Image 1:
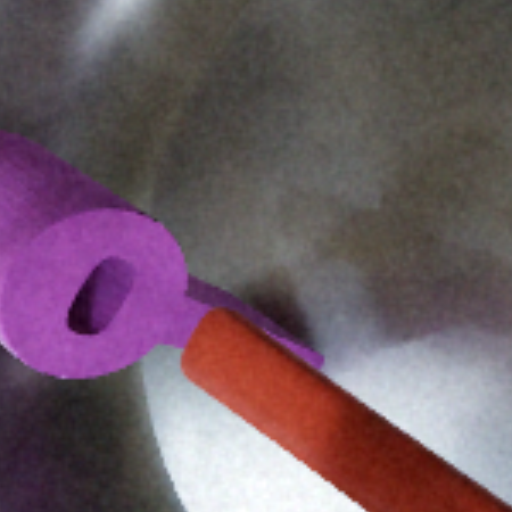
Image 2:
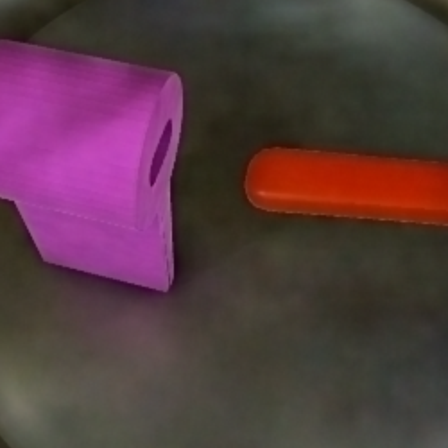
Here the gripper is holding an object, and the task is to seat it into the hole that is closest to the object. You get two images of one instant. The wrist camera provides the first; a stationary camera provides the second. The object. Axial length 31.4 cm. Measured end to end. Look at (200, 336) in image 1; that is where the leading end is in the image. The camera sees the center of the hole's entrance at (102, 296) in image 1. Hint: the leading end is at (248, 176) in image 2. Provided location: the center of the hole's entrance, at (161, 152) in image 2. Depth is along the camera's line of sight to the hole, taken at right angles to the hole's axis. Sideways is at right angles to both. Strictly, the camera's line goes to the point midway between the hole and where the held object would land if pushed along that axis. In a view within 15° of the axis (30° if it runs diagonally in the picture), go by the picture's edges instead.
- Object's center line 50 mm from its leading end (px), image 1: (343, 440)
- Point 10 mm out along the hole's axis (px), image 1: (130, 317)
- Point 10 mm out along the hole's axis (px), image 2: (201, 160)
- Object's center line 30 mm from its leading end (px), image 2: (372, 187)
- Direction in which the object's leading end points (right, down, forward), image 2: [-0.96, -0.07, 0.27]
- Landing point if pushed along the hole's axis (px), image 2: (166, 158)
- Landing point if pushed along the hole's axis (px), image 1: (140, 292)

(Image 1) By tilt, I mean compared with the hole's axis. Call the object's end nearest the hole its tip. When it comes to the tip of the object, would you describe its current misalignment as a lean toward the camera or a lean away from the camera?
Away

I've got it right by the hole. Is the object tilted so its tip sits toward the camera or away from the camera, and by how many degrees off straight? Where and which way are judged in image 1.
Tip away from the camera, 10°

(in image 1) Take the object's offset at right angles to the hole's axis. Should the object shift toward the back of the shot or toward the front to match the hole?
Toward the front

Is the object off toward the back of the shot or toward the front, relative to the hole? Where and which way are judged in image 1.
Toward the back

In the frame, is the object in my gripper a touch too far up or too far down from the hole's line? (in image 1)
up

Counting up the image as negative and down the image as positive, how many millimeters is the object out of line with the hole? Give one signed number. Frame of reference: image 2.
+1.3 mm

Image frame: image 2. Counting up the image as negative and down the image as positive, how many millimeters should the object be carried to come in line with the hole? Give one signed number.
-1.3 mm
